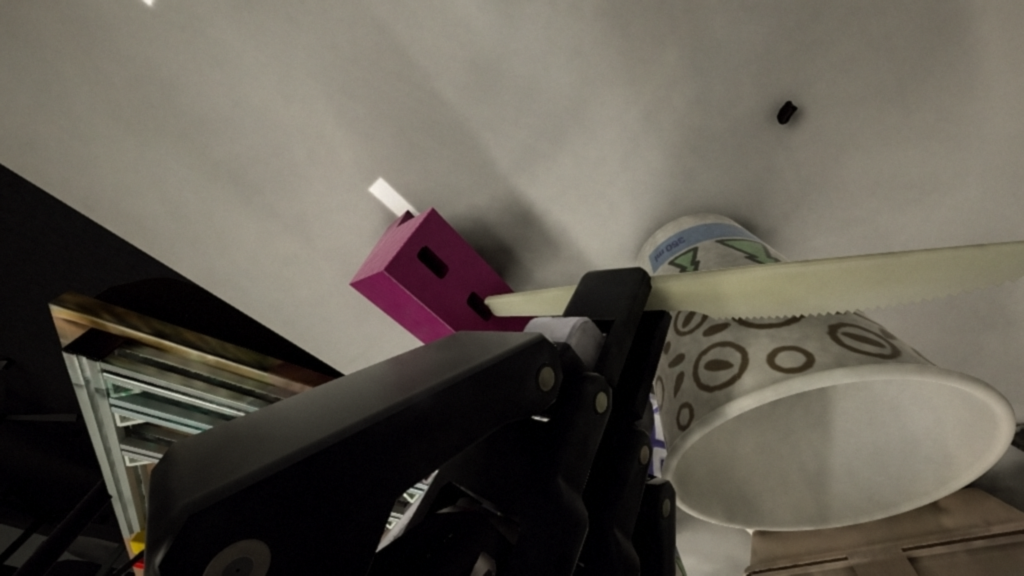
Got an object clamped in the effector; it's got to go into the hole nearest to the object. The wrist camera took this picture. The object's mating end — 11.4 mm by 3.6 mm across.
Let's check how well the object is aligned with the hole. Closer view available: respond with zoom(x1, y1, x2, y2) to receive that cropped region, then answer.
zoom(420, 260, 560, 400)
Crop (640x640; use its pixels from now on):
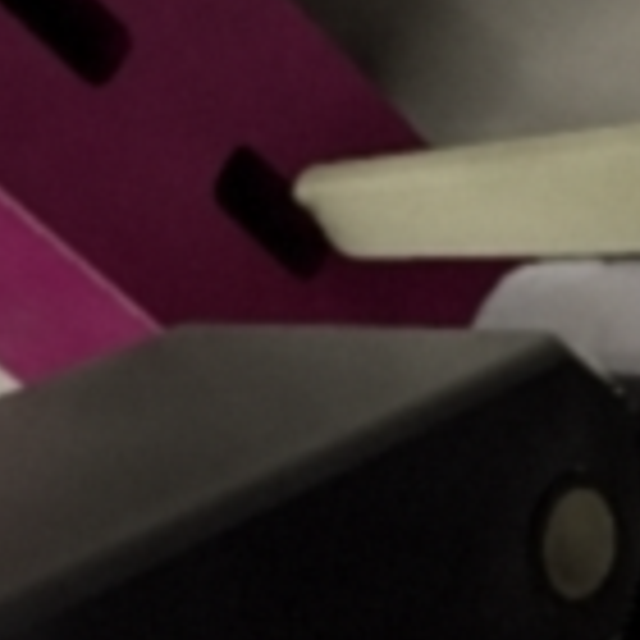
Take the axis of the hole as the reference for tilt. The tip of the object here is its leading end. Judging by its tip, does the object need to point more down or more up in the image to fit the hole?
down
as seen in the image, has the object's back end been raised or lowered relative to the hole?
it's been lowered.
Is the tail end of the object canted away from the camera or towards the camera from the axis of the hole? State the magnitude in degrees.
0 degrees
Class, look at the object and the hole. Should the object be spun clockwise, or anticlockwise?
anticlockwise
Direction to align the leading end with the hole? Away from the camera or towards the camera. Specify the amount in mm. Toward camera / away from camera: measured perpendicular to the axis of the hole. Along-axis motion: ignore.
Towards, 5.4 mm
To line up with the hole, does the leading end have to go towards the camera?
Yes
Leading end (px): x=320, y=212
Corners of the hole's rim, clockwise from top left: x=240, y=136, x=340, y=232, x=309, y=290, x=205, y=194
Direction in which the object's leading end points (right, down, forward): [-0.69, 0.08, 0.72]
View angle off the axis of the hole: 39 degrees
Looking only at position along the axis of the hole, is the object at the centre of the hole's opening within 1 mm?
Yes
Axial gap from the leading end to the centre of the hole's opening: 0.3 mm
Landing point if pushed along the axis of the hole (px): x=318, y=213
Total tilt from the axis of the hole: 4 degrees
